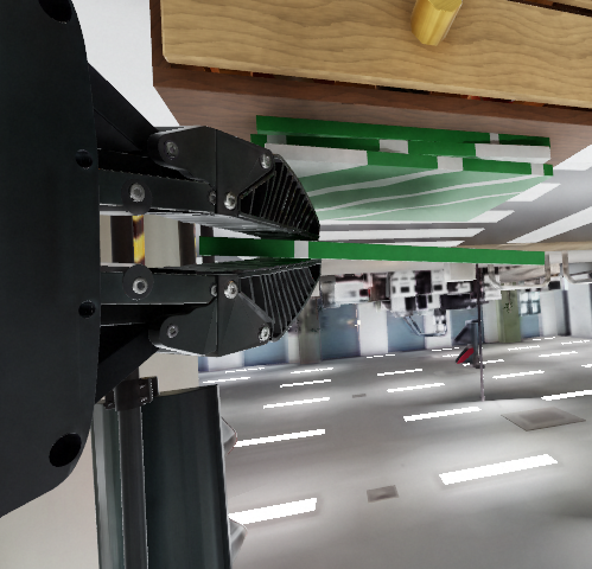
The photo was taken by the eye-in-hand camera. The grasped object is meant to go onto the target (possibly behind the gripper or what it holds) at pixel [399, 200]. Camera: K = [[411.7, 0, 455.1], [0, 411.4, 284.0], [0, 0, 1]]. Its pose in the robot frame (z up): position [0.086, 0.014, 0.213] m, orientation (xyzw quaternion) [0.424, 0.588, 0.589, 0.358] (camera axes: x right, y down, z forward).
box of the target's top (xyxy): [264, 158, 554, 221]
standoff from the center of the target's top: 0.0324 m
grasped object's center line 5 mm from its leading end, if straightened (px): (372, 255)
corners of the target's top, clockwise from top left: (264, 158), (554, 176), (467, 221), (271, 220)
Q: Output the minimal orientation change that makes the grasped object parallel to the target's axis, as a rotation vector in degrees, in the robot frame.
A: [-3, -9, 0]
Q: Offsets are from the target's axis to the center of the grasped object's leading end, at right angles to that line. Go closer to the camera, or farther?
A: Farther.
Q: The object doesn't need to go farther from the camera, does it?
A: Yes, it does.
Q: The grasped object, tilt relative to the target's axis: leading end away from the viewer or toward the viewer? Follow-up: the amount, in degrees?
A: toward, 8°
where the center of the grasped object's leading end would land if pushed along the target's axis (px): (368, 190)
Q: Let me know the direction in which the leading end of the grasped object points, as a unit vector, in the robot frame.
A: [-0.15, 0.06, -0.99]
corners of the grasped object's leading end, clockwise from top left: (198, 235), (545, 251), (453, 251), (233, 242)
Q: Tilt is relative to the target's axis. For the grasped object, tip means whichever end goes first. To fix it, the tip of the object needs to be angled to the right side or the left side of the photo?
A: It needs to be angled to the left side.
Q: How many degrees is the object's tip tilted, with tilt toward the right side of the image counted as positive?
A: 5°
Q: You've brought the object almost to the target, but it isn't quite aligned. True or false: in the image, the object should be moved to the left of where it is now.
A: False
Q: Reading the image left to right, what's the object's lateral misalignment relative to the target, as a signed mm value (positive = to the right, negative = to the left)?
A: -17.8 mm
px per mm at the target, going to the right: 1.6
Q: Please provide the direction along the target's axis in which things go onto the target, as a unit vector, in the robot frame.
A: [0.00, 0.00, -1.00]
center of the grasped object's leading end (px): (372, 246)
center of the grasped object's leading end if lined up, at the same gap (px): (402, 250)
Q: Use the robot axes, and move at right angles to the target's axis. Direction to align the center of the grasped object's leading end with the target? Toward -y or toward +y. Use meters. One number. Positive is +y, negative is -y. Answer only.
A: 0.0231
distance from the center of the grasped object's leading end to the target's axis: 0.0302 m
